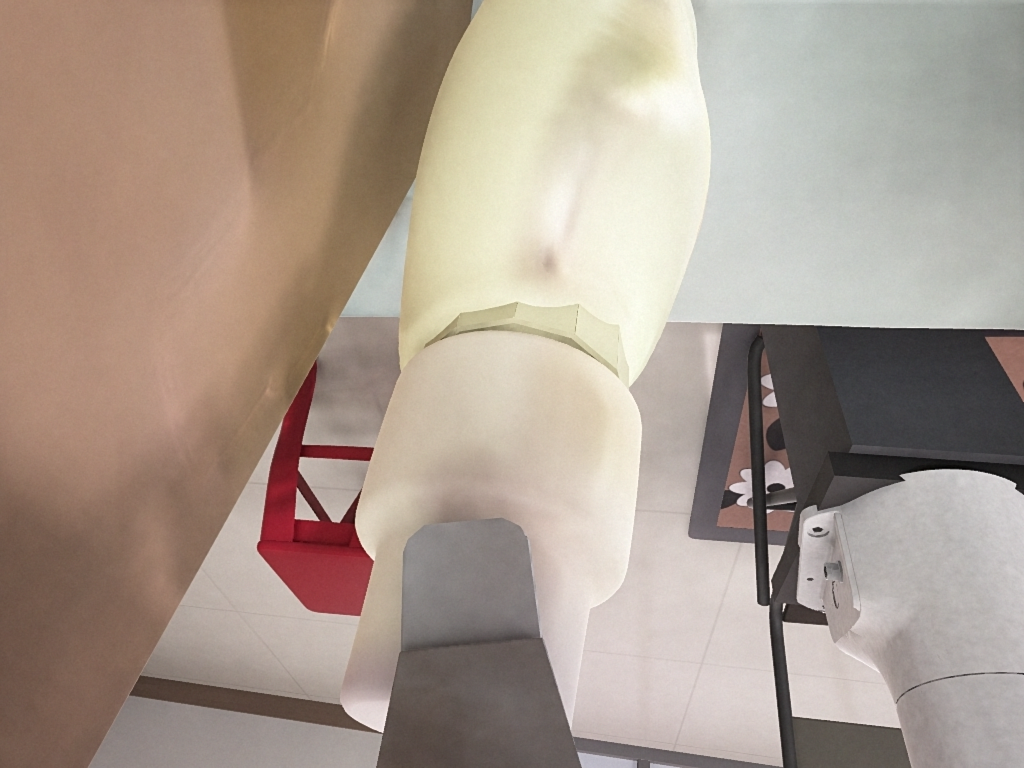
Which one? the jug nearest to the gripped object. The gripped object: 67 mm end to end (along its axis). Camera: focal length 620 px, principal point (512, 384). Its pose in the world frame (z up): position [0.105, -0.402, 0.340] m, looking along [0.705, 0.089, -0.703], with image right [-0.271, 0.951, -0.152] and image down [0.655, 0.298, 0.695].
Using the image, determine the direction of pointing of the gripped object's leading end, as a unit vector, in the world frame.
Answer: [-0.08, -0.01, -1.00]
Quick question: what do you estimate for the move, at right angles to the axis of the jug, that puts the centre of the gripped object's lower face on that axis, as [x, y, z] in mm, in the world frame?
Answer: [-0.2, -0.1, 0.0]
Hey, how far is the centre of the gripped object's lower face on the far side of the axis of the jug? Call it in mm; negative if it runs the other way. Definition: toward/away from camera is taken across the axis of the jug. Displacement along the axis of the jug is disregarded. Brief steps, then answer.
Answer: Leading end at (516, 416), jug at (519, 402)
Gap along the axis ≈ 4.4 mm
Pushed straight on, it lands at (519, 403)
Its miss has a component of 0.6 px further from the camera
Scale that way ≈ 2.85 px/mm
Offset = 0.6 / 2.85 = 0.2 mm
Final answer: 0.2
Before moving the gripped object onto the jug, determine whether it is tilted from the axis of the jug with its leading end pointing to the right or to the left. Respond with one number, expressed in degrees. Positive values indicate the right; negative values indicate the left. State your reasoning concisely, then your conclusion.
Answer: Leading end at (516, 416)
20 mm back along its center line: (501, 489)
If it were straight, that would be at (503, 485)
The difference has a component of 0.6 px to the left
At about 4.69 px/mm, that's 0.6 / 4.69 = 0.1 mm
Its tail end leans asin(0.1 / 20) = 0° that way
Final answer: 0
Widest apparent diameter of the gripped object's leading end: 247 px
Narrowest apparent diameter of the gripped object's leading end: 151 px
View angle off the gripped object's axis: 53°
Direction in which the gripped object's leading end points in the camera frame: [0.17, -0.75, 0.64]
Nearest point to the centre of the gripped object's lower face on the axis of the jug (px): (516, 415)
